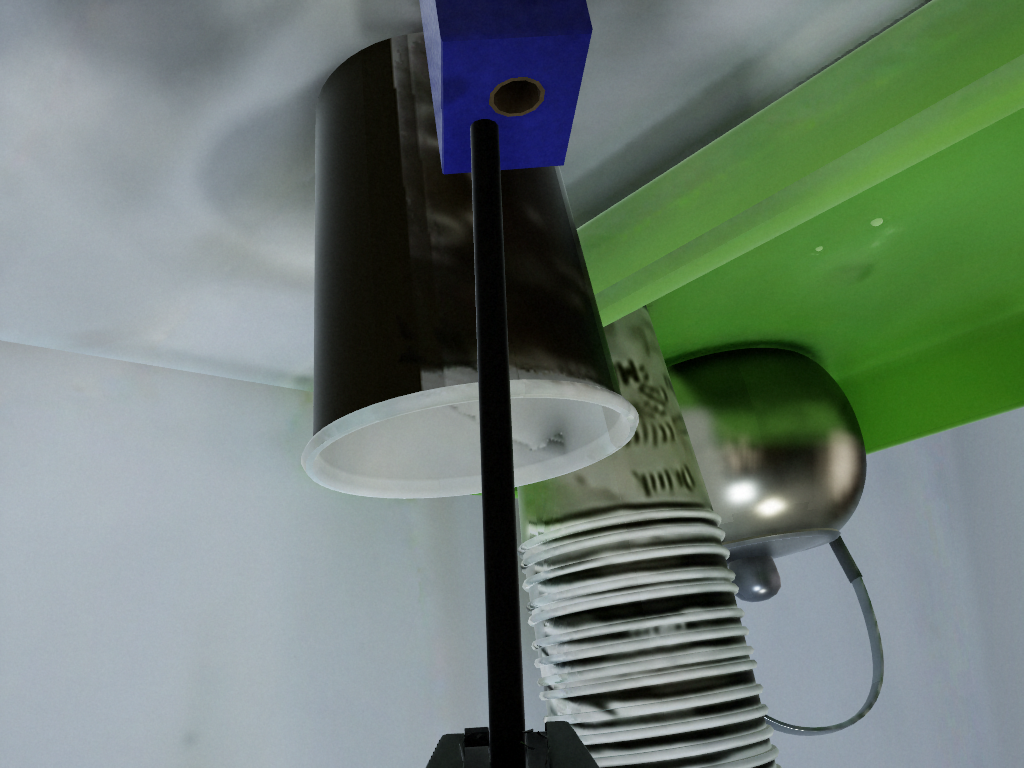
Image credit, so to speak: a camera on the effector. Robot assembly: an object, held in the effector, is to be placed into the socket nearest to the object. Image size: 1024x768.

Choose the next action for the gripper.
Swing the object's tail end 6 degrees right, pivoting on its leading end. Move the object 6 mm right and 7 mm away from the camera. Then push it straight in.
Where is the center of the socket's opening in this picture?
(517, 97)
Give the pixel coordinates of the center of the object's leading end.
(484, 127)
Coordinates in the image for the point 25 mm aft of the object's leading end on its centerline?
(490, 280)
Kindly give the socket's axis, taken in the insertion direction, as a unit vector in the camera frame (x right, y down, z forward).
[-0.14, -0.92, 0.36]
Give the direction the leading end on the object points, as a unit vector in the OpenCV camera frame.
[-0.04, -0.95, 0.32]
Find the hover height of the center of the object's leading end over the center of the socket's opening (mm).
11
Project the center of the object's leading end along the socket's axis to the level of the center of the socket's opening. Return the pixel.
(475, 72)
